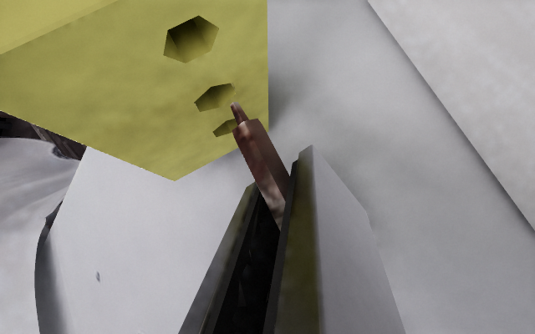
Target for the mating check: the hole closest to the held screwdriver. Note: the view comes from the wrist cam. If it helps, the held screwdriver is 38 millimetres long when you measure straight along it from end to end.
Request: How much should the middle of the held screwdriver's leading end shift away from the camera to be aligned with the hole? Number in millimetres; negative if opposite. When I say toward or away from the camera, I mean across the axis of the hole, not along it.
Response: -3.9

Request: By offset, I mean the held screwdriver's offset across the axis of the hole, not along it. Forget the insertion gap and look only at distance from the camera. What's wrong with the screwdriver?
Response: Too far from the camera.

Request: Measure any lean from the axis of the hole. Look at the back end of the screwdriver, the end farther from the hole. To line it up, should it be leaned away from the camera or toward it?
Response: Away

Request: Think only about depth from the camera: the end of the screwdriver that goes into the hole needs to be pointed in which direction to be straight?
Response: Toward the camera

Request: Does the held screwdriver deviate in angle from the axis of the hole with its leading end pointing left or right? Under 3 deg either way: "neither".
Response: neither

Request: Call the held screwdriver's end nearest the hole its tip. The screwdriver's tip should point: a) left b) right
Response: a

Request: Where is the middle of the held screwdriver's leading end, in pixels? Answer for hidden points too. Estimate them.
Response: (234, 104)

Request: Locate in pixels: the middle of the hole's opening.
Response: (216, 97)

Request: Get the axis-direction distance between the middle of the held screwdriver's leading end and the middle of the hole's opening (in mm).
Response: 1.9 mm

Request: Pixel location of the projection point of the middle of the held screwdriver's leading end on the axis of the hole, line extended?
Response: (219, 104)

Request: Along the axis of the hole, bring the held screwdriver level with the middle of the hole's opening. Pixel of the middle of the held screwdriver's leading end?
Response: (230, 98)
